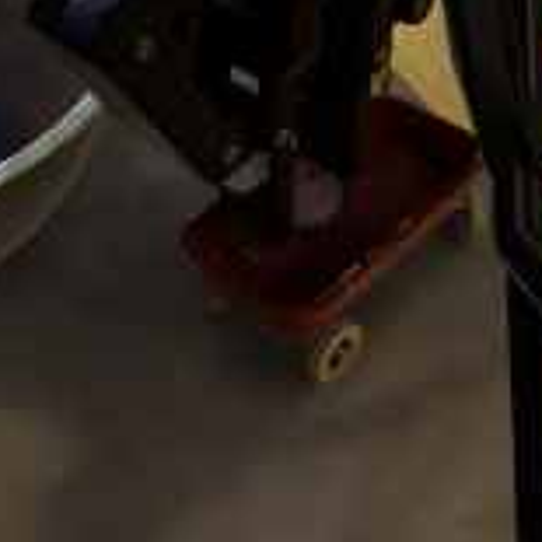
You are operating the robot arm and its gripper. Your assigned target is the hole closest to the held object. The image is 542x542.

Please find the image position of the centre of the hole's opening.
[345, 189]
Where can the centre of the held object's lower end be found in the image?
[294, 193]
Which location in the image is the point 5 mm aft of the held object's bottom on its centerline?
[294, 181]
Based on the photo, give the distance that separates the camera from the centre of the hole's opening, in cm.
31.0 cm
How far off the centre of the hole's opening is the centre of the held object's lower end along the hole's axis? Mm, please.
6.4 mm
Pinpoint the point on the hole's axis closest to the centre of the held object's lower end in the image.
[346, 172]
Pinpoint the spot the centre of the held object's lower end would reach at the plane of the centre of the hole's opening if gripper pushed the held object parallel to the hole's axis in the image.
[294, 210]
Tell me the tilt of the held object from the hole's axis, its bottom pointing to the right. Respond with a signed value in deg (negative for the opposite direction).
+4
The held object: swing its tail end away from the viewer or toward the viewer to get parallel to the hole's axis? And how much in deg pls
4 deg away
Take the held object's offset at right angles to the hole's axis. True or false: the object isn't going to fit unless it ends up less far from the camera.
False
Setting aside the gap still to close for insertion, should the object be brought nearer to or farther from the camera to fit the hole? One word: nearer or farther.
farther
